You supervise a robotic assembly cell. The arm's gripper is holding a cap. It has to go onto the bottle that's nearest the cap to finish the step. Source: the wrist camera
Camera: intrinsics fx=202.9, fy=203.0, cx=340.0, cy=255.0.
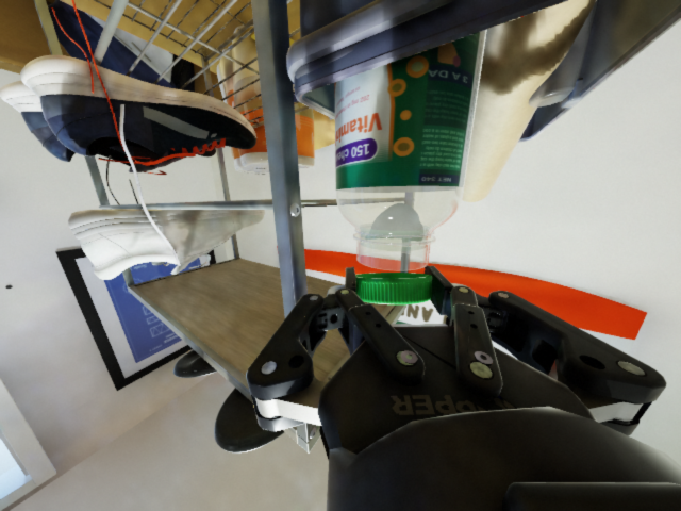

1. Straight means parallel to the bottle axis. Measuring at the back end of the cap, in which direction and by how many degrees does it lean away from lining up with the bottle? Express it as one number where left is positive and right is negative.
-4.6°

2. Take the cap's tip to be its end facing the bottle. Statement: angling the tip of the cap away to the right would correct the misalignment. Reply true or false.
true

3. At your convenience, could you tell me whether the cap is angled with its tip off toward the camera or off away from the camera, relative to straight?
Away

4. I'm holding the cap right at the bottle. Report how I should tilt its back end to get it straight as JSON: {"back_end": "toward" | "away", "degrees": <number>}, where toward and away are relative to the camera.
{"back_end": "away", "degrees": 16.0}

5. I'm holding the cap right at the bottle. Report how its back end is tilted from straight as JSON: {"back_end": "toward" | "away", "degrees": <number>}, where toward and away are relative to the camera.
{"back_end": "toward", "degrees": 16.0}
